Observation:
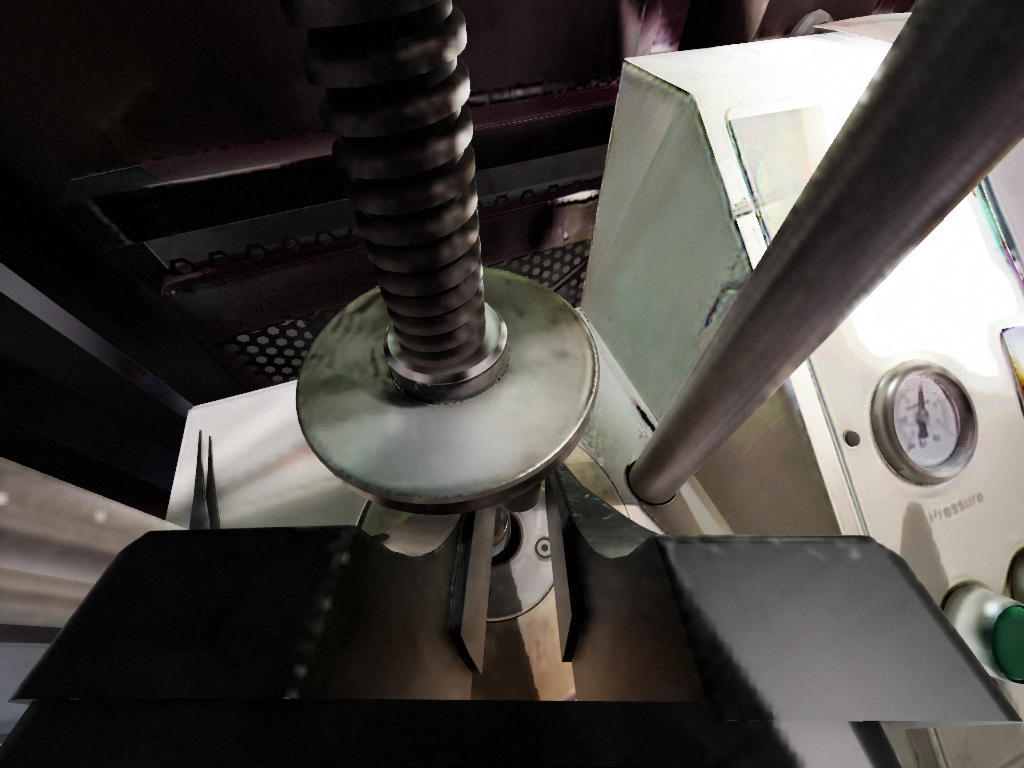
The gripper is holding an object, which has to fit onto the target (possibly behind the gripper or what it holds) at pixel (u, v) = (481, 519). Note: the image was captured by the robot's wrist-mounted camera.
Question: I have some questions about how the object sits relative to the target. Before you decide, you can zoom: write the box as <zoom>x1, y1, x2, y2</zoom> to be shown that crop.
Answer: <zoom>420, 400, 670, 650</zoom>
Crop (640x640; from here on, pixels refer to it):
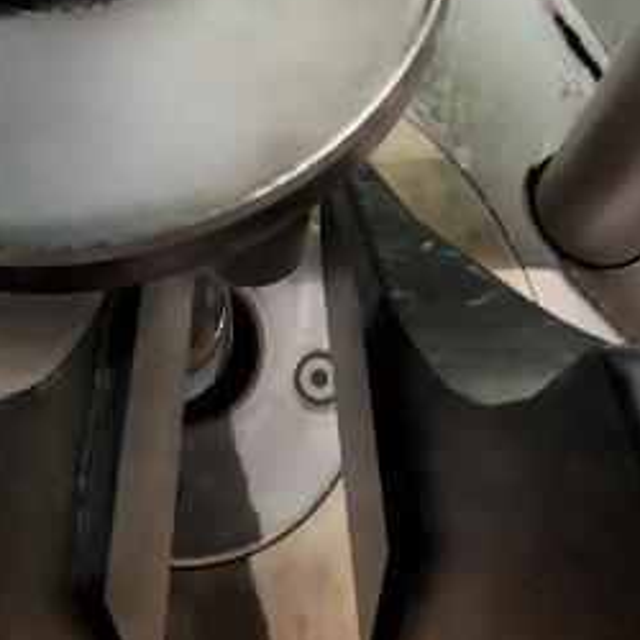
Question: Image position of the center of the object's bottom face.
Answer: [253, 237]
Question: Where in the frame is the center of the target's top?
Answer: [157, 305]
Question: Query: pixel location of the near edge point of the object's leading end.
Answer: [262, 289]
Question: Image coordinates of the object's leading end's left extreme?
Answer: [198, 244]
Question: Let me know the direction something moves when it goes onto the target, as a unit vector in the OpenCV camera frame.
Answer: [0.01, 0.59, 0.80]
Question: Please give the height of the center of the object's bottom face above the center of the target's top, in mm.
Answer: 11.0
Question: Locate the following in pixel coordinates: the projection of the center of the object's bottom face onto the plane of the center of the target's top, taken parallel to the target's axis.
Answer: [253, 259]
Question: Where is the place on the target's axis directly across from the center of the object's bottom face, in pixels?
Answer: [152, 284]
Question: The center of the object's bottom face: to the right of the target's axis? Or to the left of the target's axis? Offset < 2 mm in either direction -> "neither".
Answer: Right
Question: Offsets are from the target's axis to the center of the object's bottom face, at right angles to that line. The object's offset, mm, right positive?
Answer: 17.0 mm
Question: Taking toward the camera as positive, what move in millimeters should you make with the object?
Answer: 5.2 mm
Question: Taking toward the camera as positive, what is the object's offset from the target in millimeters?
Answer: -5.2 mm
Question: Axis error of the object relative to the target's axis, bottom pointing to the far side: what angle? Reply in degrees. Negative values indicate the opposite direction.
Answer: -8
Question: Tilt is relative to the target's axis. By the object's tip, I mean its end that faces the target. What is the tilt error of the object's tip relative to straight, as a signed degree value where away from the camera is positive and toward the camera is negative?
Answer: -8°
